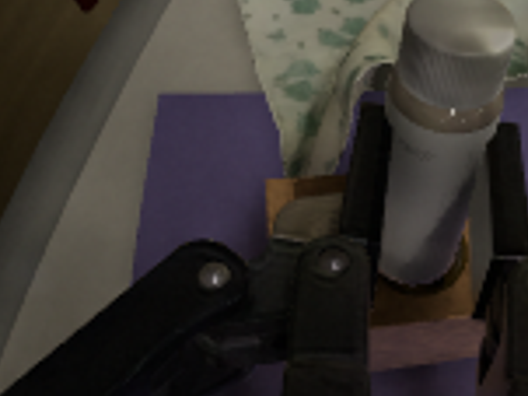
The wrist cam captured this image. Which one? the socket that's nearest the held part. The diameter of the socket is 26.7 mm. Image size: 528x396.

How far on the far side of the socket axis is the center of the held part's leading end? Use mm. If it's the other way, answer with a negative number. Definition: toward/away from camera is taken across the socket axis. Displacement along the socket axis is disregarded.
-8.8
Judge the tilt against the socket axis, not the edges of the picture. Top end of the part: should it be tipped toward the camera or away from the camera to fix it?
toward
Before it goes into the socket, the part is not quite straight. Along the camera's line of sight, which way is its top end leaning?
Away from the camera
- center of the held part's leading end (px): x=410, y=248
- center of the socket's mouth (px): x=417, y=249
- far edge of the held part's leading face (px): x=419, y=215
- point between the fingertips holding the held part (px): x=434, y=145
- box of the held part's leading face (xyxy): [366, 213, 453, 286]
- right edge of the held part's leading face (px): x=453, y=259
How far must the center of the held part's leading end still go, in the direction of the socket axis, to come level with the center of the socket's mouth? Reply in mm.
Unclear from this far: probably 9 to 31 mm. A closer look would settle it.
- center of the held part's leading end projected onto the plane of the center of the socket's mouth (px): x=403, y=274
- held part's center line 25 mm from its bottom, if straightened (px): x=420, y=206
